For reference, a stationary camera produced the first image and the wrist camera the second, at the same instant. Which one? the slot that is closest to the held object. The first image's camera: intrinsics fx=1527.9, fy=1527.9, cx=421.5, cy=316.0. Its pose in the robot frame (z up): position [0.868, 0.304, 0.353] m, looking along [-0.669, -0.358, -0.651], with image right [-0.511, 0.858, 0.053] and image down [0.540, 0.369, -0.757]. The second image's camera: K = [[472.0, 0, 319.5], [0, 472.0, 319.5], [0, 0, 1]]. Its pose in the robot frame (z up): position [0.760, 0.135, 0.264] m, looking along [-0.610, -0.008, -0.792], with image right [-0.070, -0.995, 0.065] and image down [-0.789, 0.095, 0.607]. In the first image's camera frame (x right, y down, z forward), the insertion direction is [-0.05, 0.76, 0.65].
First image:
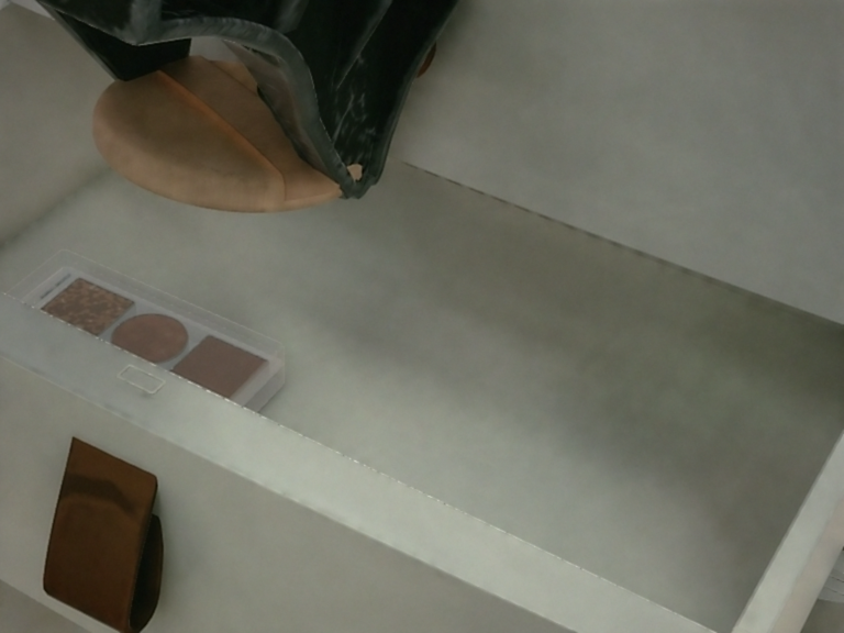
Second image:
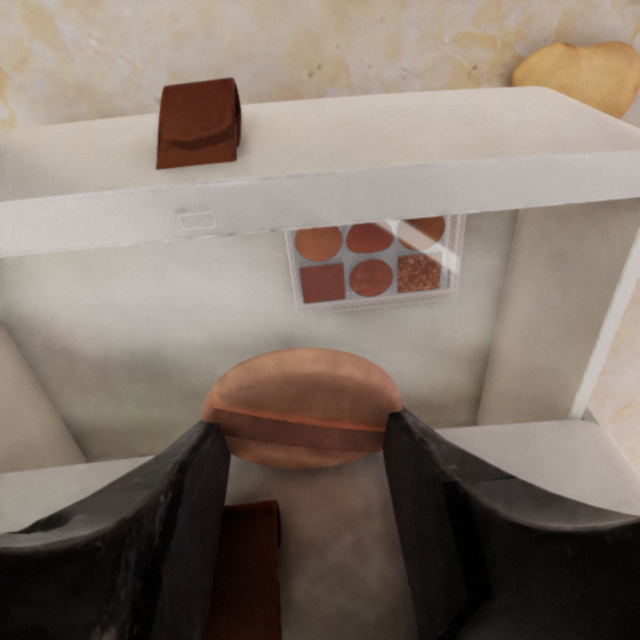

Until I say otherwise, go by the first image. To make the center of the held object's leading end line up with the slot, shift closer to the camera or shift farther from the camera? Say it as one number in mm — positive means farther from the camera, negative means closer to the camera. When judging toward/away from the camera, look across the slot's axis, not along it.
-20

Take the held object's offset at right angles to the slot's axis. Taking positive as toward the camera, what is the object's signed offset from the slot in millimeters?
-20 mm

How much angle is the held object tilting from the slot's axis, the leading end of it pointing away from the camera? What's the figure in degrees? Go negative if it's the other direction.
-8

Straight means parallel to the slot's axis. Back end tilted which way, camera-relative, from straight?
Away from the camera.

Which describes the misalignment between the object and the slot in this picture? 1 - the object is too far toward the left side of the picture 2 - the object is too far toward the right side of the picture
1

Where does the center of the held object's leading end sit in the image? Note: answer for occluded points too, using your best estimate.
(230, 151)

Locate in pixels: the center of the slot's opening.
(287, 251)

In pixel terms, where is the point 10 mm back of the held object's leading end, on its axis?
(235, 108)

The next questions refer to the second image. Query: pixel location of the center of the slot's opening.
(233, 360)

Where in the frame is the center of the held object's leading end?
(304, 402)

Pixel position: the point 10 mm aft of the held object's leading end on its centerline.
(305, 432)

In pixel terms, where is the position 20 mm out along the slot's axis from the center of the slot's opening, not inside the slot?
(227, 409)

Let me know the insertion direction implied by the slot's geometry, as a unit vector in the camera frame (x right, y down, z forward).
[-0.06, -0.61, 0.79]

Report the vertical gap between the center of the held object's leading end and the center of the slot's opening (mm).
12 mm

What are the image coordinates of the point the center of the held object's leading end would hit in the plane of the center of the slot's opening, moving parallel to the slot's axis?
(303, 375)

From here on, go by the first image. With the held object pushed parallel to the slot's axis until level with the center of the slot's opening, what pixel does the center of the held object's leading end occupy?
(231, 196)

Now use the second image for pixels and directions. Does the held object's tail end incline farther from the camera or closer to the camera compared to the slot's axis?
Farther

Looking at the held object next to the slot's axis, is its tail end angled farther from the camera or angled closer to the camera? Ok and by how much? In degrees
Farther, 11 degrees
